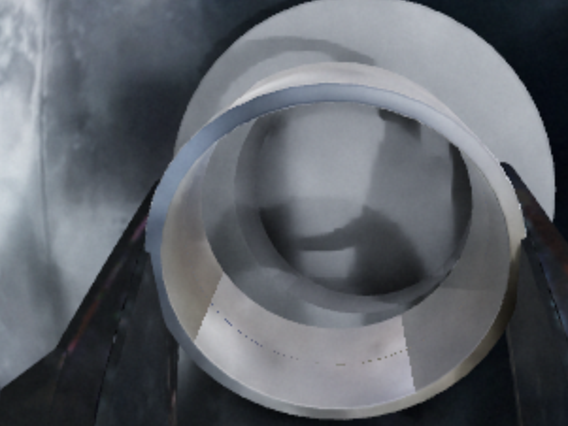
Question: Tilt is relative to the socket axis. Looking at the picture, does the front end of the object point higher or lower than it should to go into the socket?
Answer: higher
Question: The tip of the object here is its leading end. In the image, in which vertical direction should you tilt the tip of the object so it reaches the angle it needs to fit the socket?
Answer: Down
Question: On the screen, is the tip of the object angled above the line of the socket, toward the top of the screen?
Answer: Yes
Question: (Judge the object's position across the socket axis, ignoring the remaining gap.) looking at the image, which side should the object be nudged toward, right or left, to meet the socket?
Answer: left
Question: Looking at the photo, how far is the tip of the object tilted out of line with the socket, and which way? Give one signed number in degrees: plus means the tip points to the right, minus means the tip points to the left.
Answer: -11°
